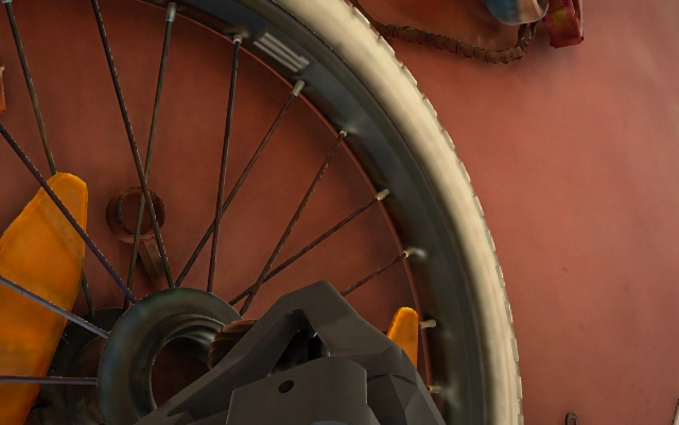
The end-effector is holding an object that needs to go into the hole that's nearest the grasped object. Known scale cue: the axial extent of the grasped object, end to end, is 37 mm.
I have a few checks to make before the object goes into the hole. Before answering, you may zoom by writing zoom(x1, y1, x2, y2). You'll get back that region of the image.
zoom(10, 75, 360, 425)
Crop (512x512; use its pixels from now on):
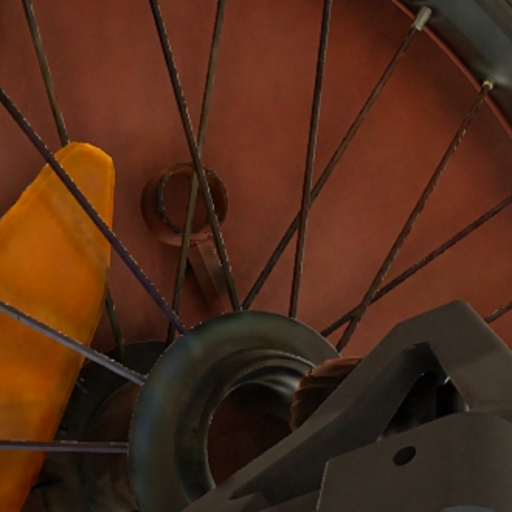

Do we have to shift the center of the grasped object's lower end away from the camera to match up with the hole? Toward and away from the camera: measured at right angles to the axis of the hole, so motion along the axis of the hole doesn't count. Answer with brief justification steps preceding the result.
Leading end at (326, 424), hole at (281, 444)
Gap along the axis ≈ 28.9 mm
Pushed straight in, it lands at (249, 433)
Its miss has a component of 30.9 px toward the camera
Scale that way ≈ 4.2 px/mm
Offset = 30.9 / 4.2 = 7.4 mm
=> yes

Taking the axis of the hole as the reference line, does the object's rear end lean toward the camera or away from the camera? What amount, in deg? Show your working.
If it were straight, the object would be seen about 33° from end-on
It's seen about 49° from end-on
Its rear end leans 49 - 33 = 16° away from the camera, so its leading end points toward the camera
=> away, 16°
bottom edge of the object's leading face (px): (331, 485)
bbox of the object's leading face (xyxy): [284, 363, 364, 486]
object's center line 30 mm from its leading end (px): (456, 408)
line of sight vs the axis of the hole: 31°
